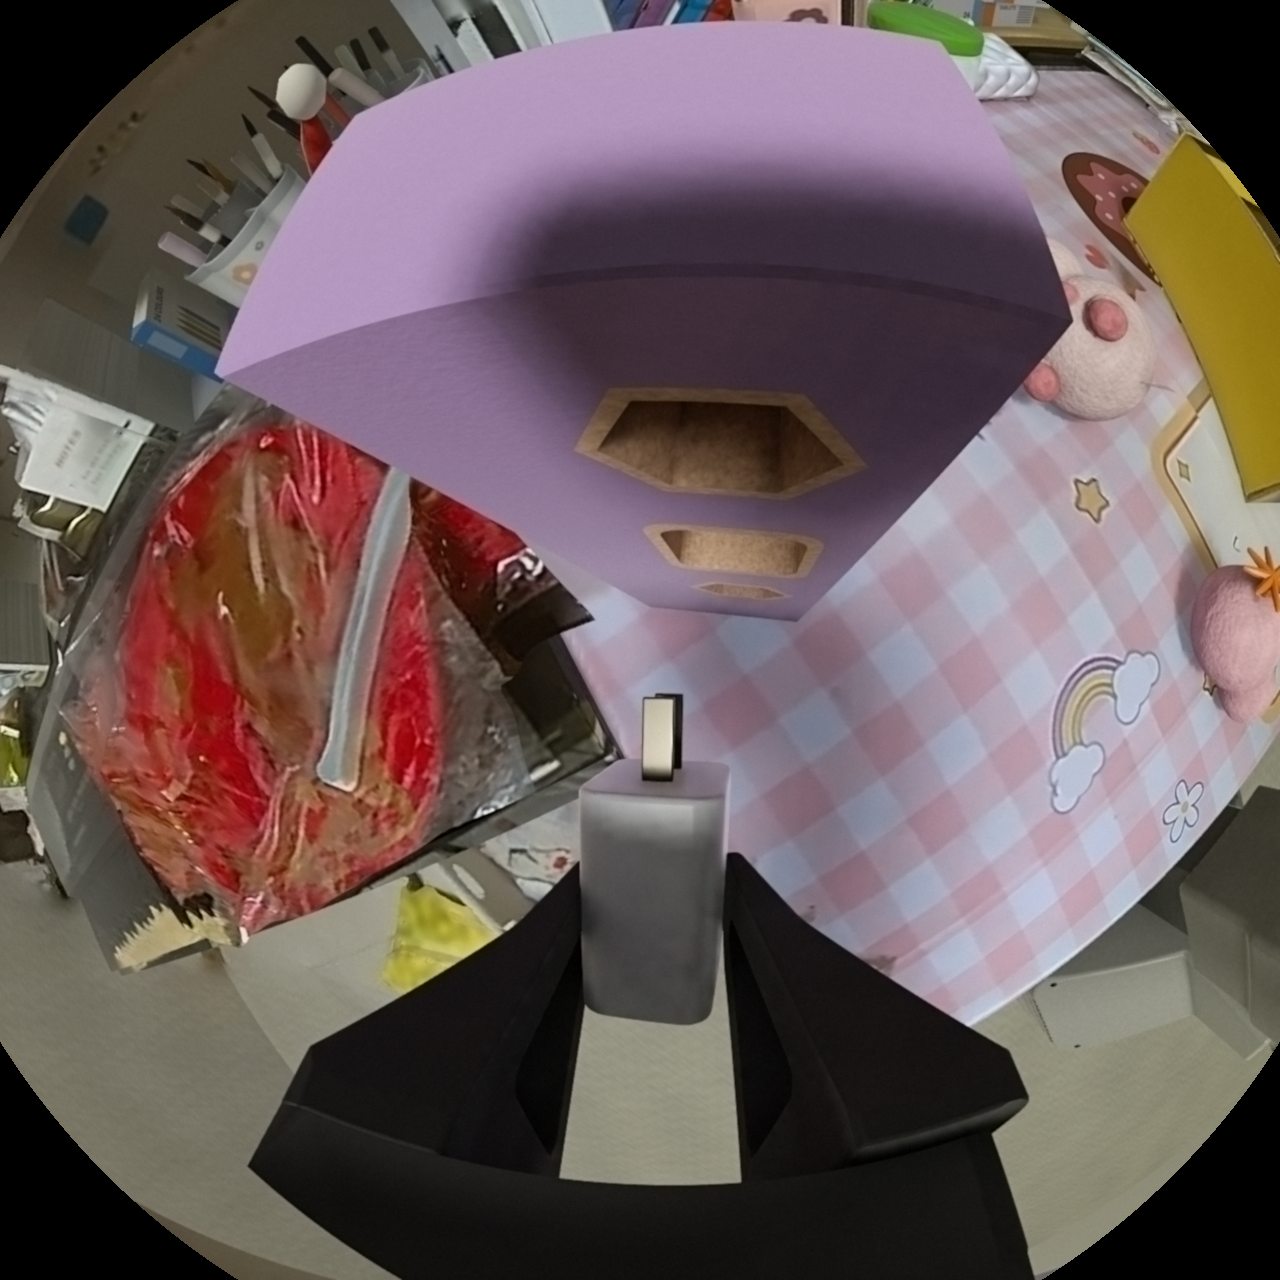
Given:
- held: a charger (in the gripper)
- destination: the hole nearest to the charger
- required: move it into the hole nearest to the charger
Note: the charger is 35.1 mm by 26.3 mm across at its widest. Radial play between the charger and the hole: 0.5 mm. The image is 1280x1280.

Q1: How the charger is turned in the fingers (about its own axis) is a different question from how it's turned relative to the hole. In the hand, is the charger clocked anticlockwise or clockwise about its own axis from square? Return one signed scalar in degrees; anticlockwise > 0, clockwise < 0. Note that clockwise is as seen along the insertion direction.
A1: 9
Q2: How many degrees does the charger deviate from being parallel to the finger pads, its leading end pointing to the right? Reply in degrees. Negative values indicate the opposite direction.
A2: 0
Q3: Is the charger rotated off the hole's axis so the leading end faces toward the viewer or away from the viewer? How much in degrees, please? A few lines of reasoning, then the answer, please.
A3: If it were straight, the charger would be seen about 94° from end-on
It's seen about 93° from end-on
Its back end leans 94 - 93 = 1° toward the viewer, so its leading end points away from the viewer
Final answer: 1 degree away
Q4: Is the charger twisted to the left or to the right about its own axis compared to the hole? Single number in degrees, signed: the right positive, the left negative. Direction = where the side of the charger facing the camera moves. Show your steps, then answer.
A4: Across its leading end, its midline runs from (649, 694) to (679, 695)
Matched to the hole, that would run from (649, 694) to (679, 695)
So it's rolled about 0°
Final answer: 0
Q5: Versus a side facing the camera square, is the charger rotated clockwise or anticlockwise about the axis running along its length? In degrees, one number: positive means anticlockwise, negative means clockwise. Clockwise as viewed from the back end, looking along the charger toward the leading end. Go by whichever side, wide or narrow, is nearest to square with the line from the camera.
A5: 9
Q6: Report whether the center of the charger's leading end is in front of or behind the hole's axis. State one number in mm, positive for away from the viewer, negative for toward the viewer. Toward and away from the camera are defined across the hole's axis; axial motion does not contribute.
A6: -3.7
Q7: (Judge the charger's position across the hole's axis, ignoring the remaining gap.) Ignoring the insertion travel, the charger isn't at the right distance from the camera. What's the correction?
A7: Move it farther from the camera.
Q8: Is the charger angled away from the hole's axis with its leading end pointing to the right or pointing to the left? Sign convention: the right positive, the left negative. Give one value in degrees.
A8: -6
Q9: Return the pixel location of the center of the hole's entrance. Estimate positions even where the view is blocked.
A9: (735, 555)
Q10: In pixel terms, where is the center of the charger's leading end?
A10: (664, 695)
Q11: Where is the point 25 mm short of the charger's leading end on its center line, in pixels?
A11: (662, 817)
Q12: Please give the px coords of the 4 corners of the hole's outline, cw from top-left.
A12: (654, 528), (810, 541), (794, 576), (682, 566)
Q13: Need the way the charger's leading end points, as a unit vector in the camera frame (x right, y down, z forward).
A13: [0.01, -1.00, 0.05]
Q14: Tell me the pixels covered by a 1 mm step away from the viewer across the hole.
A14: 1.0
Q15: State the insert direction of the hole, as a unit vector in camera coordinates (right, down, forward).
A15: [0.11, -0.99, 0.02]
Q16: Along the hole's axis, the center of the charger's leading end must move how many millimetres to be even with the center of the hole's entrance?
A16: 29.8 mm
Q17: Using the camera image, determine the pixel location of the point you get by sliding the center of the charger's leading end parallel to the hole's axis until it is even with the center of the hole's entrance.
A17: (680, 545)
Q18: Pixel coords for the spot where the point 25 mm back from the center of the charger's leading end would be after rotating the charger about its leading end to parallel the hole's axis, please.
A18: (649, 816)
